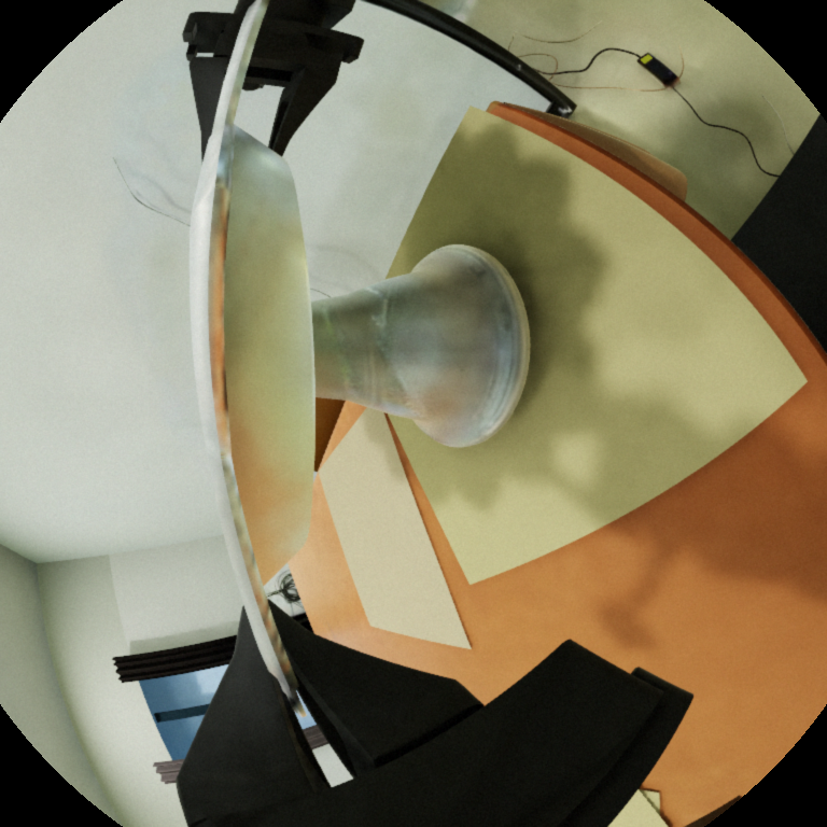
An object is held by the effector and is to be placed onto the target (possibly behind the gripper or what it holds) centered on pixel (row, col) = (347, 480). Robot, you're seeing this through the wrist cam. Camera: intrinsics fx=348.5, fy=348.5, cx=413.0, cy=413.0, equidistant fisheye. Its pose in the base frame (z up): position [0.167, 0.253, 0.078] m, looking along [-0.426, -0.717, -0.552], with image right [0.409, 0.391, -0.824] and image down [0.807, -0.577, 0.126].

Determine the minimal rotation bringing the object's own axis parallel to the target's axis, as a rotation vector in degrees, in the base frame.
[0, 1, 0]
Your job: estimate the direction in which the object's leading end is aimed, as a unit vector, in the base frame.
[0.02, 0.01, -1.00]
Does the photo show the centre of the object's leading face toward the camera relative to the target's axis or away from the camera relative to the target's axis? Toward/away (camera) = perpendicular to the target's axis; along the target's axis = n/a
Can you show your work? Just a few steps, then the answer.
Leading end at [450, 345], target at [480, 347]
Gap along the axis ≈ 11.7 mm
Pushed straight on, it lands at [463, 345]
Its miss has a component of 17.1 px away from the camera
Scale that way ≈ 0.98 px/mm
Offset = 17.1 / 0.98 = 17.4 mm
Answer: Away
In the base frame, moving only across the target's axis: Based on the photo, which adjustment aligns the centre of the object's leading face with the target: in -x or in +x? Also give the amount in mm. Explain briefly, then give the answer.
Move down in the image ≈ 1.5 mm, along [0.72, -0.69, 0.00]
Move away from the camera ≈ -17.5 mm, along [-0.69, -0.72, 0.00]
x: 1.5 × 0.72 + -17.5 × -0.69 = 13.2 mm
Answer: +x, 13.2 mm
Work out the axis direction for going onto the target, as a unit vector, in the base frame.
[0.00, 0.00, -1.00]
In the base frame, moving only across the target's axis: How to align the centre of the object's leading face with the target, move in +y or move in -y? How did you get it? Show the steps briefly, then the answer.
Move down in the image ≈ 1.5 mm, along [0.72, -0.69, 0.00]
Move away from the camera ≈ -17.5 mm, along [-0.69, -0.72, 0.00]
y: 1.5 × -0.69 + -17.5 × -0.72 = 11.6 mm
Answer: +y
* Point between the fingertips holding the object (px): [260, 615]
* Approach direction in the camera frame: [0.82, -0.13, 0.55]
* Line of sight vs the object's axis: 50 deg
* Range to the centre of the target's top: 24.2 cm
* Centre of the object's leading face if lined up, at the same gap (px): [467, 347]
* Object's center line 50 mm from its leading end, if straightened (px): [389, 347]
